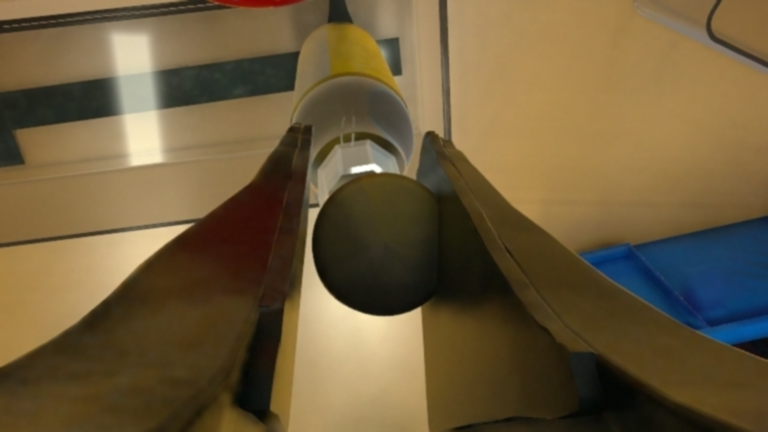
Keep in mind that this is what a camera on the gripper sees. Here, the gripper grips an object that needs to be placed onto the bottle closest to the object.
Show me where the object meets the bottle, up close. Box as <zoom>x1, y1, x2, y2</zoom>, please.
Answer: <zoom>190, 90, 480, 380</zoom>
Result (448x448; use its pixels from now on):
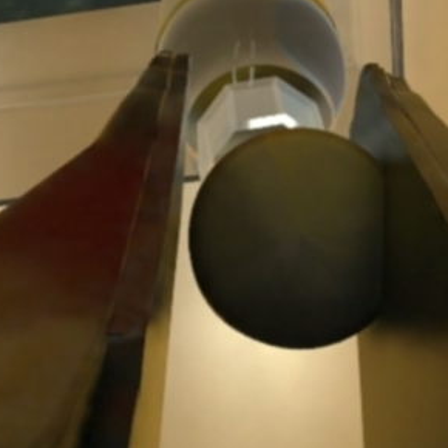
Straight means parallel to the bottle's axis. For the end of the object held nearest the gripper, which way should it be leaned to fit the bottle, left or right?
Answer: left
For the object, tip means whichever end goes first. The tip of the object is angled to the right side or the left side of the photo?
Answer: It is angled to the left side.
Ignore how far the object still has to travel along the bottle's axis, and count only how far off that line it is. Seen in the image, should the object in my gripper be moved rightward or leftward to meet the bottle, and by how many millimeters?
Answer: Leftward, 1.1 mm
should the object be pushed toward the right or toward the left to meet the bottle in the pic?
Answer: toward the left
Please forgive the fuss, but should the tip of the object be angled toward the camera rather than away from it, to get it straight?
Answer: Yes
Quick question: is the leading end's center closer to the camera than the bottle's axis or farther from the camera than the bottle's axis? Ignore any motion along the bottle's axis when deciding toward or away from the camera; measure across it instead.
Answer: farther
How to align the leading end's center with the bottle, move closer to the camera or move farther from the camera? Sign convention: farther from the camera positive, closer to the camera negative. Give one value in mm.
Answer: -5.1
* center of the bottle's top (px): (267,178)
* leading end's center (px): (286,248)
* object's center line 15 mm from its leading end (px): (298,238)
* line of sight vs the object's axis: 7 degrees
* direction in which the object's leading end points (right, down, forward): [-0.11, 0.14, 0.98]
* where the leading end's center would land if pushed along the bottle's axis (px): (279,206)
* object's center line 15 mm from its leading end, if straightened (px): (297,310)
